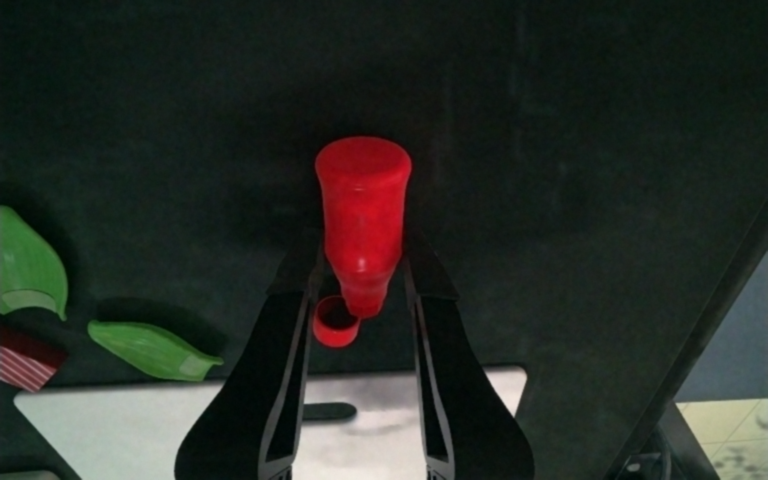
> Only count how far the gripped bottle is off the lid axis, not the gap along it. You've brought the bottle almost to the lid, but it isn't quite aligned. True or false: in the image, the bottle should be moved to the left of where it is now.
True

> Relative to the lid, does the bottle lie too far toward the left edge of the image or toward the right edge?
It lies too far toward the right edge.

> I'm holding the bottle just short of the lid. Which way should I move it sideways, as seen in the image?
Left.

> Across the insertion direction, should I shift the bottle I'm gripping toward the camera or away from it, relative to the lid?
I should shift it toward the camera.

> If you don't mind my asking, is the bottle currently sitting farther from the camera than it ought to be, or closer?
farther

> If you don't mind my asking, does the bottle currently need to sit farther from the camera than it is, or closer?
closer

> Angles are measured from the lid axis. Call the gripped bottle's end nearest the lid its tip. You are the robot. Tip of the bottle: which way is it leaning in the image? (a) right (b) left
a

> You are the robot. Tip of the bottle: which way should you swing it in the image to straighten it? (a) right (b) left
b

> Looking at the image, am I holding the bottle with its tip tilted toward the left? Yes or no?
No
